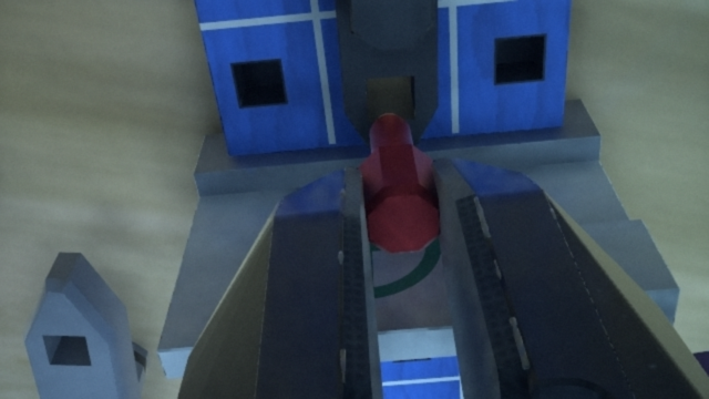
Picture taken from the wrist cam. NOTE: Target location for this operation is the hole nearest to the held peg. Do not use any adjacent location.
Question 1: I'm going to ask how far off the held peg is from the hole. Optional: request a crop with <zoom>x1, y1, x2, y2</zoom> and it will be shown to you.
<zoom>260, 0, 490, 230</zoom>
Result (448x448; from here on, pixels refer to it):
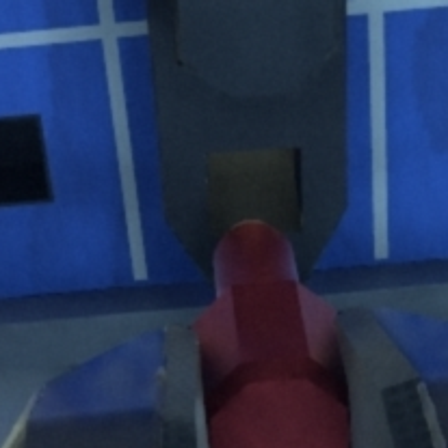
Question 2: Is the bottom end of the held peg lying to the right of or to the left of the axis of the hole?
Left
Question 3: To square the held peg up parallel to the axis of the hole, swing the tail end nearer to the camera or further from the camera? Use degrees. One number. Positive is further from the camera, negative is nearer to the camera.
0
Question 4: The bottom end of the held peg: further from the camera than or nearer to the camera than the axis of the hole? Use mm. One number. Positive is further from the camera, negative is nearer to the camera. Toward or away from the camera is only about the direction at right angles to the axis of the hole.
+3.7
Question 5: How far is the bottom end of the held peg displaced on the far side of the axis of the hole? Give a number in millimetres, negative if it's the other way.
+3.7
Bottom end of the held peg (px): (250, 241)
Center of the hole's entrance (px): (254, 193)
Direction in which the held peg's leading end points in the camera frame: [-0.03, -0.57, 0.82]
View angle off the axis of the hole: 28°
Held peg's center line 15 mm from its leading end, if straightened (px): (260, 341)
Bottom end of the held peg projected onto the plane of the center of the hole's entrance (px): (249, 234)
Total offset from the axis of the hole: 3.8 mm
